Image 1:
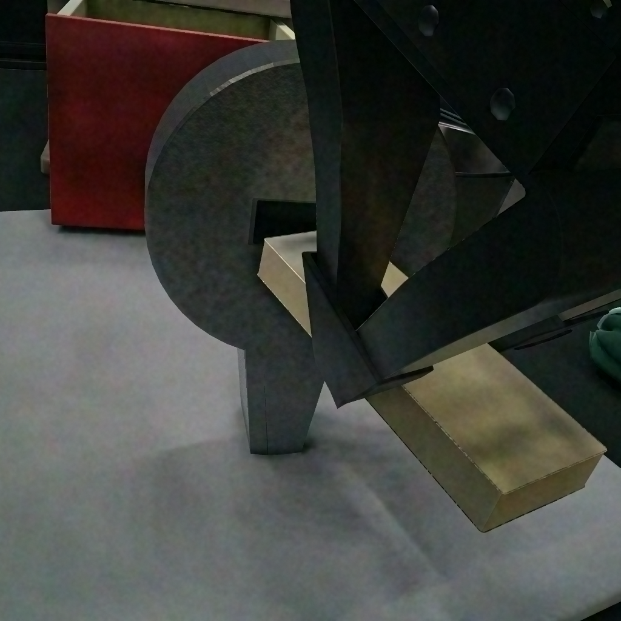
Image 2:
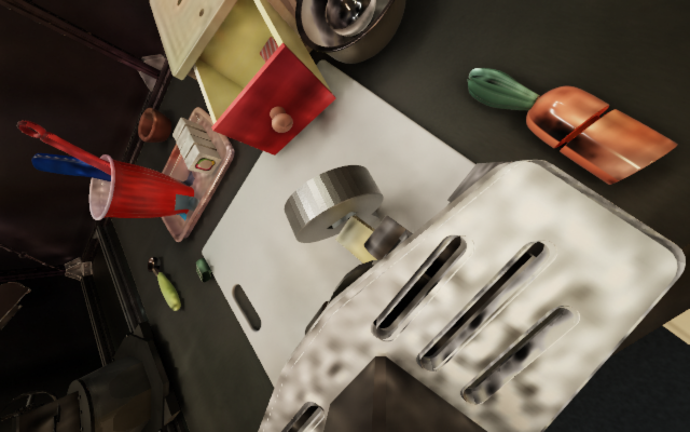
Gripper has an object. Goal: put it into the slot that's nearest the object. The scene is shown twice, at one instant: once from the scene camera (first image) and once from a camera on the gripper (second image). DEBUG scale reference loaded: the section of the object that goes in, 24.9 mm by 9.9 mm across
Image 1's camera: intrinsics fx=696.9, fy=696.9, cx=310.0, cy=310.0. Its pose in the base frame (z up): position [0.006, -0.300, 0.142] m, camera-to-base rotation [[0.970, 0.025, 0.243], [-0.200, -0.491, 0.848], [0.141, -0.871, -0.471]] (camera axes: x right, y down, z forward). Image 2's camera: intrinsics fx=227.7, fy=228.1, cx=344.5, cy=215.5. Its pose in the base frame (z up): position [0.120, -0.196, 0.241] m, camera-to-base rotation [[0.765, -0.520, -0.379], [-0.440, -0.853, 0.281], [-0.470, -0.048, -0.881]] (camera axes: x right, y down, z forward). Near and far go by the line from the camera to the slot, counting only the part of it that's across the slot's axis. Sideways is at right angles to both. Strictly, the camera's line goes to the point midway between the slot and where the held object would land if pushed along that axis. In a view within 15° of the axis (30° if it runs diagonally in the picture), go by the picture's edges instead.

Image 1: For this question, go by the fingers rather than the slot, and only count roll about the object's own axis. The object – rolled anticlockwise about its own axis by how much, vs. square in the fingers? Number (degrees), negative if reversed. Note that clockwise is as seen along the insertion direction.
0
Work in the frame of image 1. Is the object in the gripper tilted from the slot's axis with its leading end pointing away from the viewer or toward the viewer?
toward
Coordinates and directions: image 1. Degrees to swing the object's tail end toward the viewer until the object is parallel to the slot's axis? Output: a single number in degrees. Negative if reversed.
19
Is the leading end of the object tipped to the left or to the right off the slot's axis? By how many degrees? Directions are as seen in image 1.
15° left
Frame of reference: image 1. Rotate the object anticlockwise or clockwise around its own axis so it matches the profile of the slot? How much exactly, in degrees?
1° anticlockwise
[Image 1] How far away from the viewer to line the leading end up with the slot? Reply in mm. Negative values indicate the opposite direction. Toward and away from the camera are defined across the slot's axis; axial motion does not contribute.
-3
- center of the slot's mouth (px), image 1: [307, 224]
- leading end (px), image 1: [303, 249]
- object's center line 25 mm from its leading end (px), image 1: [363, 309]
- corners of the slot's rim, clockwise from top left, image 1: [256, 200], [362, 205], [355, 247], [252, 243]
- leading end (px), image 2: [345, 227]
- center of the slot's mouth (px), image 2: [341, 220]
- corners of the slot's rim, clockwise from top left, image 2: [326, 228], [350, 211], [357, 212], [333, 228]
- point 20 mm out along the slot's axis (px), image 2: [352, 242]
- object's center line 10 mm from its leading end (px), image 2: [354, 234]
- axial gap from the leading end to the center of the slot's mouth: 5 mm
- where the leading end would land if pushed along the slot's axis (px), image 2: [342, 221]
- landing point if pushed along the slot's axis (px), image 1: [299, 240]
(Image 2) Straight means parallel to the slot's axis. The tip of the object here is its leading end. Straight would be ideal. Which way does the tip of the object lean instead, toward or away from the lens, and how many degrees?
Away from the lens, 2°
